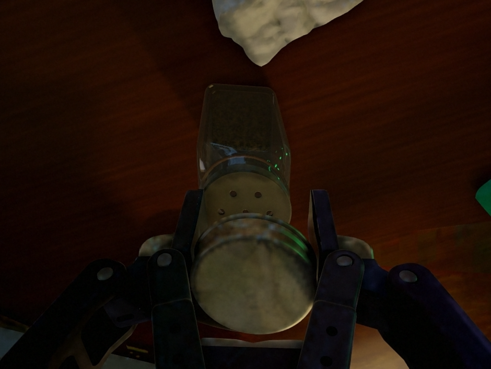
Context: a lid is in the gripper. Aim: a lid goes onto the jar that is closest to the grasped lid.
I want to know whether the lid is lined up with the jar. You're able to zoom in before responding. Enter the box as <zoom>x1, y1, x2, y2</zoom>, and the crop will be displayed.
<zoom>130, 130, 340, 340</zoom>
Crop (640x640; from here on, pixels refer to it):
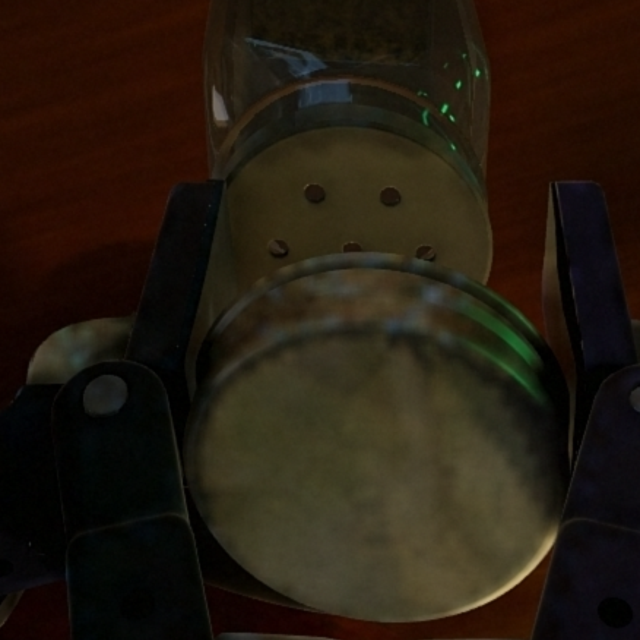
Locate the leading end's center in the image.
(382, 413)
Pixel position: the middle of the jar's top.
(351, 253)
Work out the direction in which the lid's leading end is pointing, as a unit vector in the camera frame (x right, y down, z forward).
[0.04, -0.49, 0.87]
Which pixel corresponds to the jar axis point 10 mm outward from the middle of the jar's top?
(354, 294)
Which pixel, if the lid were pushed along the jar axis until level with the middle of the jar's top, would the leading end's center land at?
(365, 255)
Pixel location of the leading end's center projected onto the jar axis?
(365, 411)
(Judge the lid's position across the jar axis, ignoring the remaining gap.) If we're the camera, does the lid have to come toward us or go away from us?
toward us
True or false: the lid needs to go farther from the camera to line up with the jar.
False
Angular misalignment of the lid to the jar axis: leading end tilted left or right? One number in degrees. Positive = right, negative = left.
+5
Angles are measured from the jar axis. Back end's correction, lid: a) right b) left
a
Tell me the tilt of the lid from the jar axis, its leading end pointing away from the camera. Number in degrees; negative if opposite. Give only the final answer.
+2
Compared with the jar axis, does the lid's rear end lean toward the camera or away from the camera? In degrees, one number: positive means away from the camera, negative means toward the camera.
-2
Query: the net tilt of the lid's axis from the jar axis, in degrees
5°
